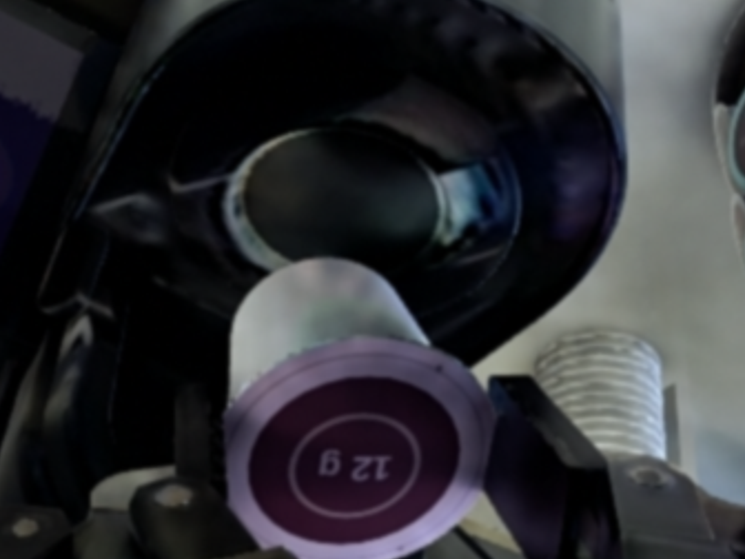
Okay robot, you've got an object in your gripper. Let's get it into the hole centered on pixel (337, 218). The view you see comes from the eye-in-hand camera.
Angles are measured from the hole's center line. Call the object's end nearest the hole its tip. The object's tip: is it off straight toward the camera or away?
Away, by 23.0°.

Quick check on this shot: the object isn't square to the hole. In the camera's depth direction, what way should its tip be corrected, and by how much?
Toward the camera, 23.0°

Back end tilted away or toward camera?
toward

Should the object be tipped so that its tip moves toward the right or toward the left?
Its tip should move toward the right.

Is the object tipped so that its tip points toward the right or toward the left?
Its tip points toward the left.

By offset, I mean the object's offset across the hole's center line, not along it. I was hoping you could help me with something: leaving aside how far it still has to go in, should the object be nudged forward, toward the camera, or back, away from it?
back

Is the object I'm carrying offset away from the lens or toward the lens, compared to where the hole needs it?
It's offset toward the lens.
